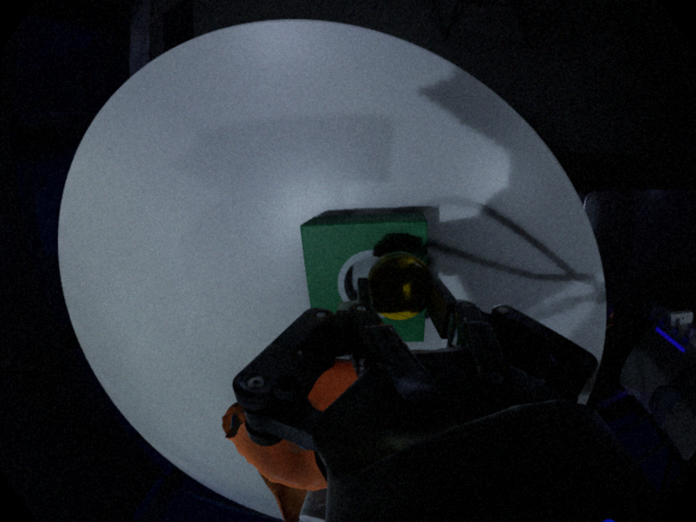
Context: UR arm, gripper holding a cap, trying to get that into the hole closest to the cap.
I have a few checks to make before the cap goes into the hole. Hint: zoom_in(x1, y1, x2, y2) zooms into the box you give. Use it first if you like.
zoom_in(320, 180, 510, 370)
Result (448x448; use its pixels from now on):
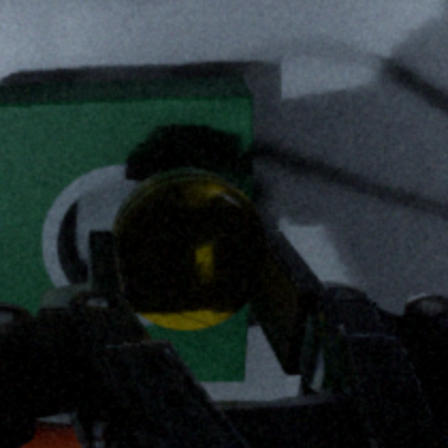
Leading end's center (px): [184, 240]
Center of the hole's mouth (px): [128, 249]
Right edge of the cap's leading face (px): [255, 245]
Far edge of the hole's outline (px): [122, 313]
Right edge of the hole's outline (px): [200, 257]
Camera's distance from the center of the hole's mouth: 18.8 cm
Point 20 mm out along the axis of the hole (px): [122, 280]
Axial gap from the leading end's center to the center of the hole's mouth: 7.7 mm
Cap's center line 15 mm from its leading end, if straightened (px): [183, 264]
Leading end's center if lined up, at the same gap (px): [126, 261]
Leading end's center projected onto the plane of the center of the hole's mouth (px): [184, 230]
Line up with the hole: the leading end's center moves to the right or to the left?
Left
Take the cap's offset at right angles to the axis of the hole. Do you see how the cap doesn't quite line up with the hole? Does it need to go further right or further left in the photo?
It needs to go further left.
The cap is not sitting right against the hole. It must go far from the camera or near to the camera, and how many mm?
Far from the camera, by 7.7 mm.
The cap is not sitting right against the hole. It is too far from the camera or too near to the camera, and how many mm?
Too near to the camera, by 7.7 mm.
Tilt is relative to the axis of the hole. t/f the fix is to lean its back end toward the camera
false
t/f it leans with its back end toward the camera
true
